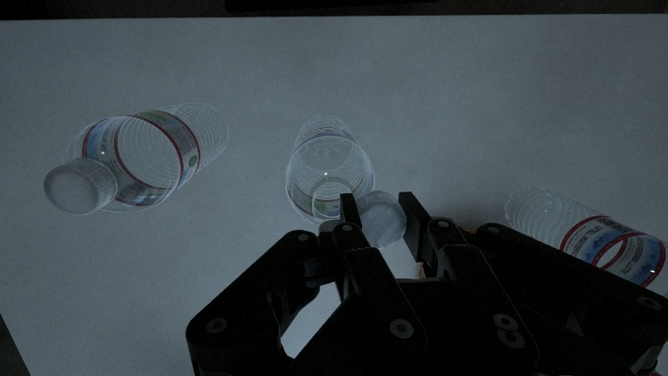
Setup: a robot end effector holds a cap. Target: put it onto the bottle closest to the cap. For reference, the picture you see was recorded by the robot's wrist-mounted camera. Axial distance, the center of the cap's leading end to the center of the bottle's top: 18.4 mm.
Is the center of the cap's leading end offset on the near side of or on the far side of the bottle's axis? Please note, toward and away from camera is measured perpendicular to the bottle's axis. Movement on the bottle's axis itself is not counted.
Far side
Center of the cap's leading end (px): (375, 214)
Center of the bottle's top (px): (332, 200)
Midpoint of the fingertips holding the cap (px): (374, 207)
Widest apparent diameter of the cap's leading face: 51 px
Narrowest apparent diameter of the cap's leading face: 45 px
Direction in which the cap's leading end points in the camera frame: [-0.05, -0.35, 0.93]
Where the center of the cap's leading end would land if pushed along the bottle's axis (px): (370, 201)
